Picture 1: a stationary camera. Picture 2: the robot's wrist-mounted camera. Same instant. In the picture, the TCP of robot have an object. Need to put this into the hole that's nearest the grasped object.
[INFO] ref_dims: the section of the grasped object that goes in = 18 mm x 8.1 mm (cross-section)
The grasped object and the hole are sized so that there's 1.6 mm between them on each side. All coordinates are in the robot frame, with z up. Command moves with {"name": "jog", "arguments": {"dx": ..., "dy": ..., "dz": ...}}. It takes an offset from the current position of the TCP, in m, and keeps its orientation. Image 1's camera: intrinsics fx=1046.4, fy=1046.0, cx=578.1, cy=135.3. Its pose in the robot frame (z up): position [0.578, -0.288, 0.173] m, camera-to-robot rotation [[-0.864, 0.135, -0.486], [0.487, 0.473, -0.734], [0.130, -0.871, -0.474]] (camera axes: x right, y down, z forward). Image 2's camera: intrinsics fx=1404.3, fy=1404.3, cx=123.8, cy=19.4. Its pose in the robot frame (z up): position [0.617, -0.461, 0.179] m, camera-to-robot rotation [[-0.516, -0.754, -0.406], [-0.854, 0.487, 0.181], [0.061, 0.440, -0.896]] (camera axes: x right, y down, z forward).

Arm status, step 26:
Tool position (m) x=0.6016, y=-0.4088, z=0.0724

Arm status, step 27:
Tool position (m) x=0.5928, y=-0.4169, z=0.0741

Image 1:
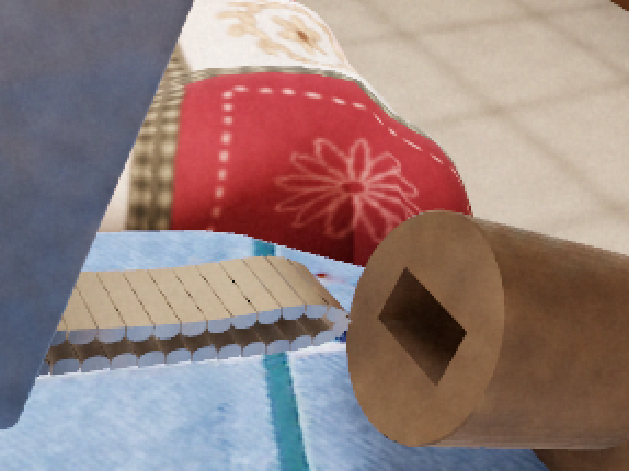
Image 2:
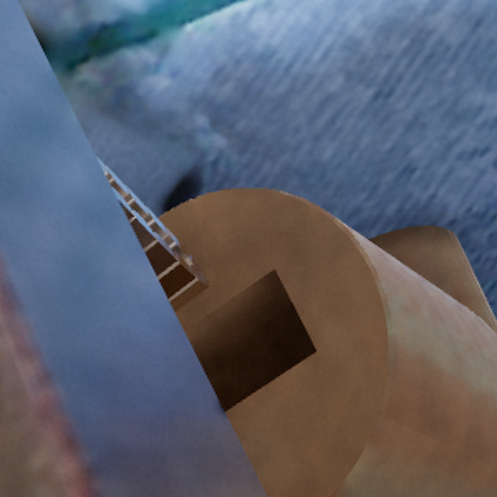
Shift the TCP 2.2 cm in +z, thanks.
{"name": "jog", "arguments": {"dx": 0.0000, "dy": 0.0000, "dz": 0.0220}}
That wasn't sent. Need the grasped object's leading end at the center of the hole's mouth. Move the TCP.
{"name": "jog", "arguments": {"dx": -0.0176, "dy": -0.0018, "dz": -0.0118}}
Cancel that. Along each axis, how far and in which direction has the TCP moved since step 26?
x=-0.0088, y=-0.0081, z=0.0017
